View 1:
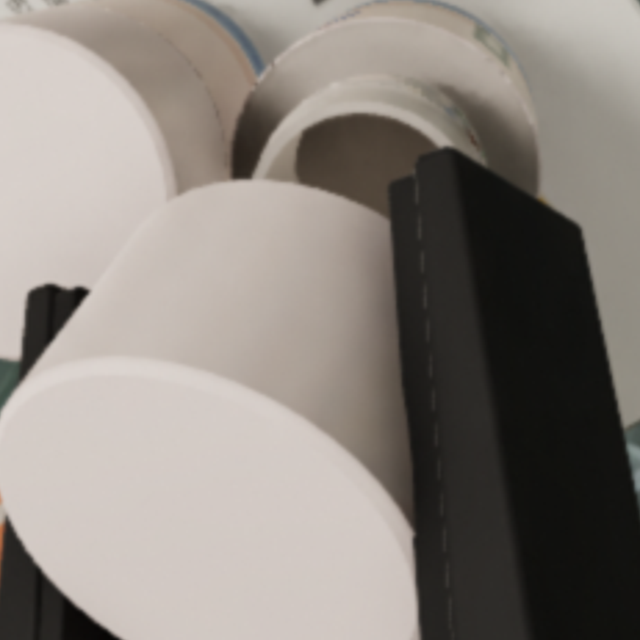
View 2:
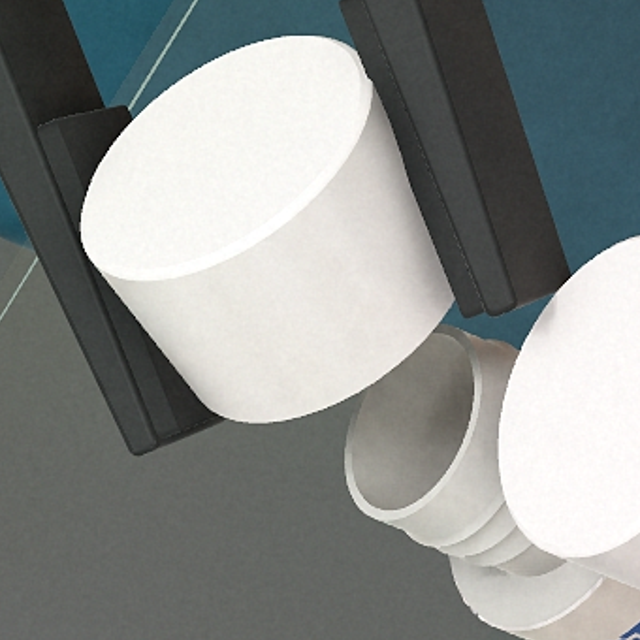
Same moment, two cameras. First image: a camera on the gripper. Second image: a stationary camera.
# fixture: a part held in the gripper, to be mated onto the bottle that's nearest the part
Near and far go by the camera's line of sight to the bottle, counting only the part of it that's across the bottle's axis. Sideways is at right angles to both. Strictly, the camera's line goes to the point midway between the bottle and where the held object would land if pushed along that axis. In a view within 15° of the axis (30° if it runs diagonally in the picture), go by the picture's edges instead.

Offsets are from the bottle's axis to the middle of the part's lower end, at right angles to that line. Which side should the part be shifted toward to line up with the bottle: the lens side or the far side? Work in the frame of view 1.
the lens side

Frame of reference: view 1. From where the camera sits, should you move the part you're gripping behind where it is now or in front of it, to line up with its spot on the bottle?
In front

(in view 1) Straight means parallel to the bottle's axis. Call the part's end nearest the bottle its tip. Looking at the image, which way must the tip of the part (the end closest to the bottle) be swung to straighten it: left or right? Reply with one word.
left

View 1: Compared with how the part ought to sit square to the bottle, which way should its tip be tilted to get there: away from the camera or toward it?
Away from the camera

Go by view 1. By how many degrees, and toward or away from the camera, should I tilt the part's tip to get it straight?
24.7 degrees, away from the camera.

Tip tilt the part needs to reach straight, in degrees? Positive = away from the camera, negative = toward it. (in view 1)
+24.7°
